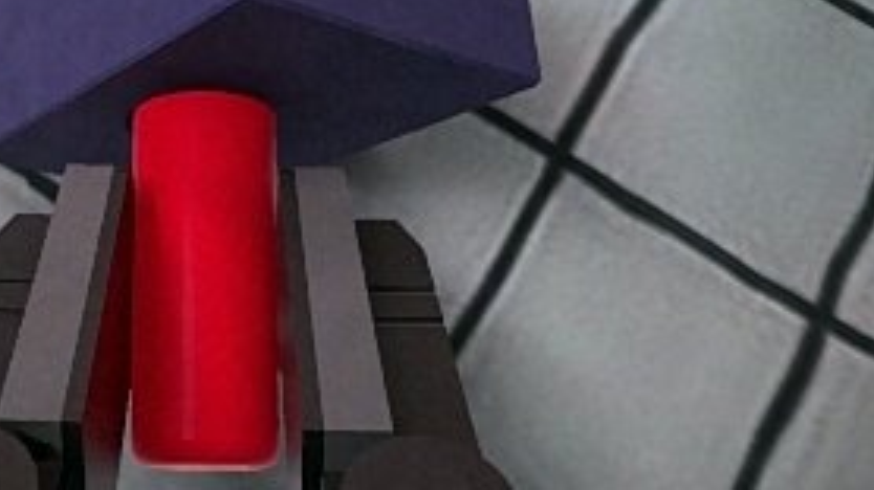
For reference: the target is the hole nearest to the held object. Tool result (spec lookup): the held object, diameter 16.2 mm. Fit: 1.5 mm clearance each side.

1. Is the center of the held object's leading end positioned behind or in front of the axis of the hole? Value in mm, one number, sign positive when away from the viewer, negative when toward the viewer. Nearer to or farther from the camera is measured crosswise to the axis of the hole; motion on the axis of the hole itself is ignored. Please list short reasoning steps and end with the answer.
Leading end at x=204, y=115, hole at x=202, y=125
Gap along the axis ≈ 1.3 mm
Pushed straight in, it lands at x=204, y=105
Its miss has a component of 20.3 px toward the viewer
Scale that way ≈ 2.87 px/mm
Offset = 20.3 / 2.87 = 7.1 mm
Answer: -7.1
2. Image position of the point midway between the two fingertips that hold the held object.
x=204, y=280
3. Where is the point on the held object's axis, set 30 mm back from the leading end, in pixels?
x=204, y=395
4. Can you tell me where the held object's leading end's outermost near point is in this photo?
x=204, y=90
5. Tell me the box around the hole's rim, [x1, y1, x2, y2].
[124, 97, 282, 150]
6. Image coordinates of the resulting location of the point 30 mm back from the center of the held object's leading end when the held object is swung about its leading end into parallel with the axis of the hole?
x=203, y=395
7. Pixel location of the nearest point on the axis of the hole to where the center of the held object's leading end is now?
x=202, y=135
